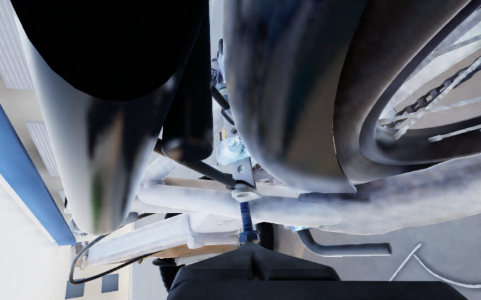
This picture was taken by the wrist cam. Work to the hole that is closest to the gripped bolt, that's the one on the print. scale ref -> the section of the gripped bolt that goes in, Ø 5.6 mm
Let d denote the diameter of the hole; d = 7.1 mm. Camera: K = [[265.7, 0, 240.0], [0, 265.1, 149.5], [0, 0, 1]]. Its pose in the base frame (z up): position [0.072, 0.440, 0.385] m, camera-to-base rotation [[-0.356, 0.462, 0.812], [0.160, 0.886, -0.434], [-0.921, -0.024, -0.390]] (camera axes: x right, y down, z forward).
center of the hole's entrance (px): [243, 195]
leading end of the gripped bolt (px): [244, 203]
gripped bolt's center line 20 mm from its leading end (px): [249, 238]
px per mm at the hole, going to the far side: 0.5
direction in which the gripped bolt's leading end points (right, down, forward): [-0.14, -0.85, 0.51]
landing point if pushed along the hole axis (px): [243, 198]

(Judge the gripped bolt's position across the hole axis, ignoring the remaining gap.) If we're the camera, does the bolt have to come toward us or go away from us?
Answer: toward us

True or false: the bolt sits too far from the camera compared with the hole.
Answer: True

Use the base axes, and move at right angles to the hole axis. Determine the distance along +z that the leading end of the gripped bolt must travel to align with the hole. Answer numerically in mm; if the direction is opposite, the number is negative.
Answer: +3.0

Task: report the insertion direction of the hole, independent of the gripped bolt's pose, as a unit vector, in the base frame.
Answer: [0.00, -1.00, -0.02]

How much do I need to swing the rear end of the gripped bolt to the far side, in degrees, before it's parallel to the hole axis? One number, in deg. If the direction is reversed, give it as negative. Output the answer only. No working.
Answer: +4
